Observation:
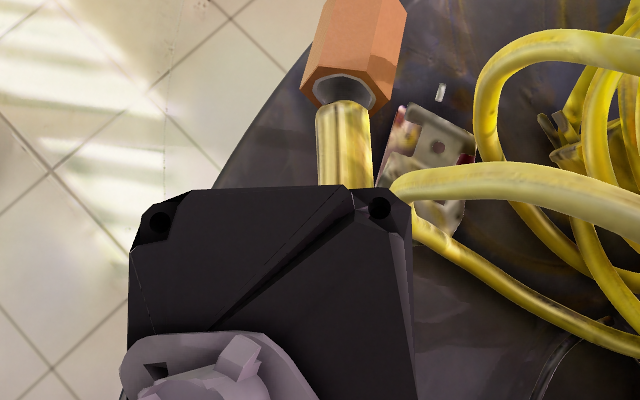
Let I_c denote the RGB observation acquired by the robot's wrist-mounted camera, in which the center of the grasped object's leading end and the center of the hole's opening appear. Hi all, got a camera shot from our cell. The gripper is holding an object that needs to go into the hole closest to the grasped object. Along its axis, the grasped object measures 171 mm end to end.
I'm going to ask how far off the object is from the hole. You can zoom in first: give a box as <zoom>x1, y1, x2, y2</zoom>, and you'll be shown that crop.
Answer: <zoom>250, 40, 430, 220</zoom>
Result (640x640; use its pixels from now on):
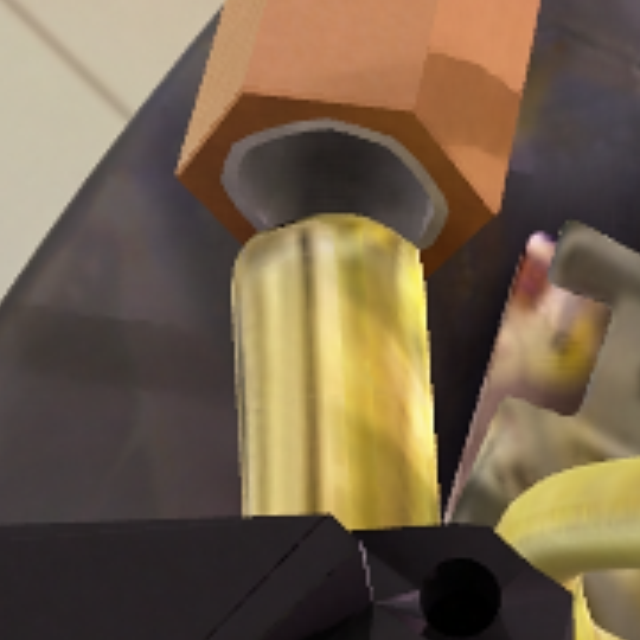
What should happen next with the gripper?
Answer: Tilt the object's back end 16° left and 15° to the near side, pivoting on its leading end. Then push it straight in.
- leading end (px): (323, 225)
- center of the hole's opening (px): (333, 196)
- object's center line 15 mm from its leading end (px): (332, 375)
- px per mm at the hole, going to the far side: 6.3
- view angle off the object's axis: 70°
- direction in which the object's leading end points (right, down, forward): [-0.05, -0.98, 0.18]
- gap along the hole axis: 3.9 mm
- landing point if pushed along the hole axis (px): (331, 193)
